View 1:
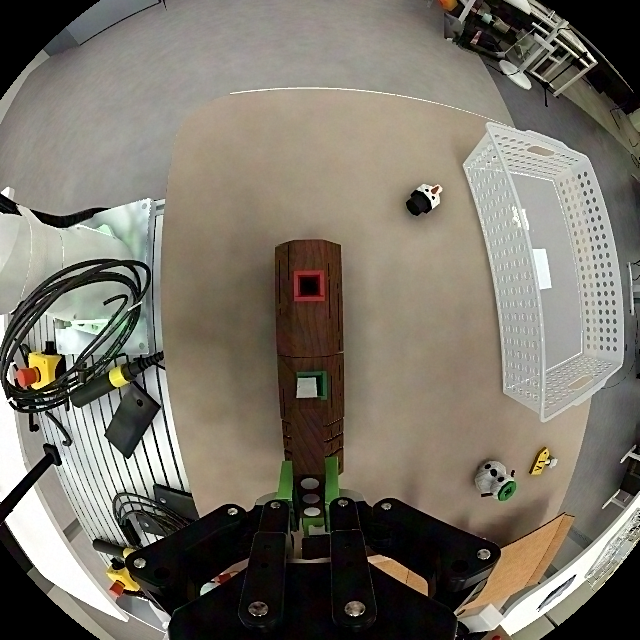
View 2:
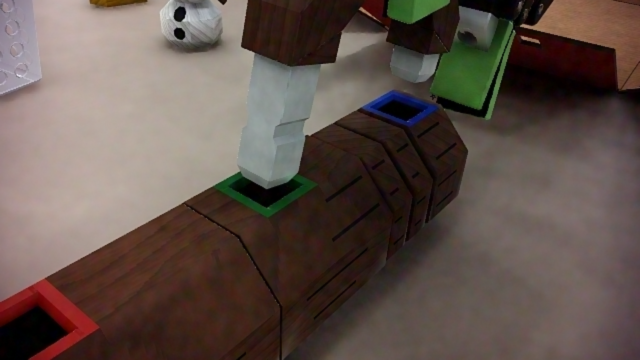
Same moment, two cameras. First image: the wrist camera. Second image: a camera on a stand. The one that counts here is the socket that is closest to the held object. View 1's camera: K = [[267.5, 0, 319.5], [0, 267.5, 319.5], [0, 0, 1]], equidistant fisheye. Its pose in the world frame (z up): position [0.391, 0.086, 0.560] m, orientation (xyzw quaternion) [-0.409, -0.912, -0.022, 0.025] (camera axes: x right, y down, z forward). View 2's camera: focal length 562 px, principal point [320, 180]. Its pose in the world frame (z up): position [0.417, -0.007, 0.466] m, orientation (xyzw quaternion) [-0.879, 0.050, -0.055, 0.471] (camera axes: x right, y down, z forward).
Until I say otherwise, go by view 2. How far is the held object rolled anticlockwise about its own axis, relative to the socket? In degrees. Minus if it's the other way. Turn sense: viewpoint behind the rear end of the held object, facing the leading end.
1
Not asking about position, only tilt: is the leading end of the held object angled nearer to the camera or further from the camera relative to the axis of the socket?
Nearer
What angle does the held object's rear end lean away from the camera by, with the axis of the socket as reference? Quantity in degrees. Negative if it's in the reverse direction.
9
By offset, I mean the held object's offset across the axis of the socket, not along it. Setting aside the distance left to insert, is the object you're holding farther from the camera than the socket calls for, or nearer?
Nearer
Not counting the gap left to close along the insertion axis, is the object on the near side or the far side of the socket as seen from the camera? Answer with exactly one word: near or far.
near
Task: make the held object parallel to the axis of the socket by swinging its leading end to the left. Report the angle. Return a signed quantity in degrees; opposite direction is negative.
-10
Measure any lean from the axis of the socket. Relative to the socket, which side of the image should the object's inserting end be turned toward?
Right
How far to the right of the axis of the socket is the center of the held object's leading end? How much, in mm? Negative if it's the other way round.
-0.1
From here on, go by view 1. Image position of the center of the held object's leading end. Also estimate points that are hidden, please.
[307, 383]
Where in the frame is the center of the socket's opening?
[311, 386]
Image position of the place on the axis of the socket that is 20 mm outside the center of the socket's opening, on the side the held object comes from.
[313, 394]
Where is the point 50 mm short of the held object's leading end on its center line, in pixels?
[307, 427]
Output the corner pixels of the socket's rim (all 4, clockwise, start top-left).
[301, 376], [321, 376], [322, 395], [302, 396]
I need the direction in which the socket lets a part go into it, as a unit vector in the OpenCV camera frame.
[-0.06, -0.02, 1.00]
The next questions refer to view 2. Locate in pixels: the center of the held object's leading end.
[265, 179]
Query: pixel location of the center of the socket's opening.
[265, 185]
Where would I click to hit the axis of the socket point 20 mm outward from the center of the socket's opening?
[265, 121]
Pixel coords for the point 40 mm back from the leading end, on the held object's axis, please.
[293, 30]
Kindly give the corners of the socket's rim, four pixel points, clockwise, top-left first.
[229, 186], [264, 166], [301, 184], [266, 206]
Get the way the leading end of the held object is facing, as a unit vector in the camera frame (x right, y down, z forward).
[-0.21, 0.89, 0.40]
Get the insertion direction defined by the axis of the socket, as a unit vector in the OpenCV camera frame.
[-0.05, 0.83, 0.55]
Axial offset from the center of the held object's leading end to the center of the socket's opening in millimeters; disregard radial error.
5.1 mm
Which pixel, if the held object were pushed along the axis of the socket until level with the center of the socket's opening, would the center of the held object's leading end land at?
[265, 195]
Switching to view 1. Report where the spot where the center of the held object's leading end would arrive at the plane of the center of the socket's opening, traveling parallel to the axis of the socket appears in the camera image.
[307, 381]
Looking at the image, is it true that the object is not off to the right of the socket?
Yes
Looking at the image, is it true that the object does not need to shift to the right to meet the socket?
No
